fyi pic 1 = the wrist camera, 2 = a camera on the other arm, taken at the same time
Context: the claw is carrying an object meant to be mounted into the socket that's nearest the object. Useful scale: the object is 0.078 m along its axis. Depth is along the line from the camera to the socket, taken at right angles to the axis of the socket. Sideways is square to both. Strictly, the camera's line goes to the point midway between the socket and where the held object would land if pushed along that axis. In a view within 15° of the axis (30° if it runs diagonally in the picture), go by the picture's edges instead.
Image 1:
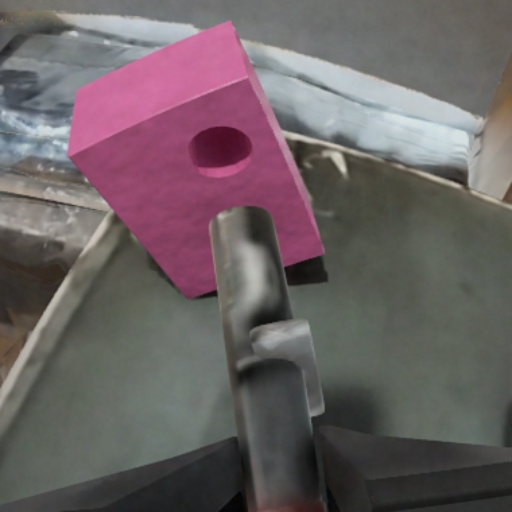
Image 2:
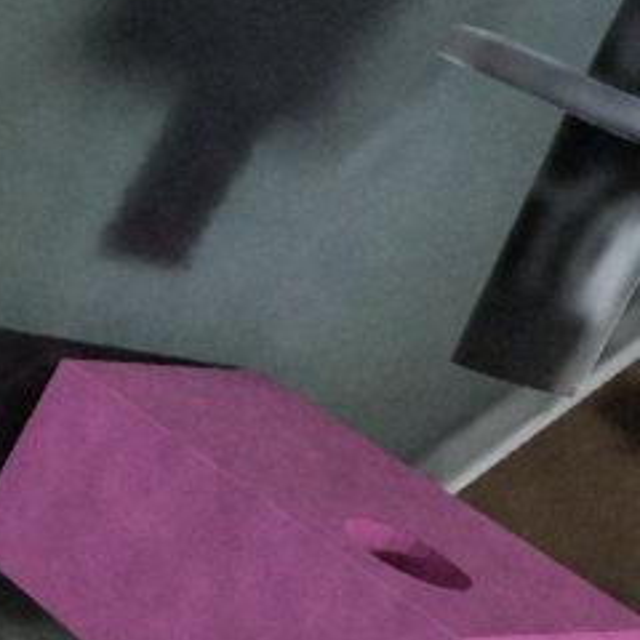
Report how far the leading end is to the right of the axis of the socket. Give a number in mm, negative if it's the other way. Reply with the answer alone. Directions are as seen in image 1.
2.1
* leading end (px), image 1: (240, 223)
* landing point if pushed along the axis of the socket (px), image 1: (227, 152)
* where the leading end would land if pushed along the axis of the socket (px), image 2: (396, 551)
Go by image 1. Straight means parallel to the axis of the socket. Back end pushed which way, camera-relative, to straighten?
Toward the camera.
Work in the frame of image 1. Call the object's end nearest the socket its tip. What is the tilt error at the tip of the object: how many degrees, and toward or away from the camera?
10° toward the camera
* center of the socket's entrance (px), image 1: (219, 152)
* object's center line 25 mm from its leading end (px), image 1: (255, 312)
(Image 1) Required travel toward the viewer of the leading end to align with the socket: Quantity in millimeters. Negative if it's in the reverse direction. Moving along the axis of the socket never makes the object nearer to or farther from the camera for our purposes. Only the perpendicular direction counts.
0.3
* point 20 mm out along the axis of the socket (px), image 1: (227, 198)
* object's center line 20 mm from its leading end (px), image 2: (576, 246)
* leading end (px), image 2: (511, 379)
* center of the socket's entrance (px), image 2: (408, 554)
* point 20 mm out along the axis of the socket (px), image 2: (484, 441)
